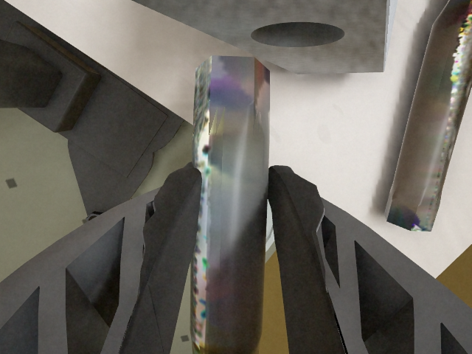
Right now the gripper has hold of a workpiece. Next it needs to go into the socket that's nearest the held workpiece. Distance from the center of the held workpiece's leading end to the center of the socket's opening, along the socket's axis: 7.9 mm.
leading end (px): (233, 69)
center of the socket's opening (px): (296, 36)
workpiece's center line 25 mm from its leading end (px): (230, 171)
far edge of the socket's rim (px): (290, 47)
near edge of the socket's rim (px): (303, 21)
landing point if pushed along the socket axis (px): (234, 33)
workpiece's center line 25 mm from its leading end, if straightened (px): (229, 168)
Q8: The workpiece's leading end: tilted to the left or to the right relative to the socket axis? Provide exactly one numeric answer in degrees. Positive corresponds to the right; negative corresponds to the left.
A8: -2
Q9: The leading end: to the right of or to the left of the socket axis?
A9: left
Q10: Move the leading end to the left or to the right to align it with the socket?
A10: right
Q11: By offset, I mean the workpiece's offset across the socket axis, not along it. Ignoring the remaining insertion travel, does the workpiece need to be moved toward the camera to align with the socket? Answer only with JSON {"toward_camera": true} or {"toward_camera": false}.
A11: {"toward_camera": false}
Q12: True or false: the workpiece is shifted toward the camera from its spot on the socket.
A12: True
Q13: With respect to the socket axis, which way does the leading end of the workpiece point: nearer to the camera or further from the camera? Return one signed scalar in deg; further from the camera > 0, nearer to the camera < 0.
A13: 12
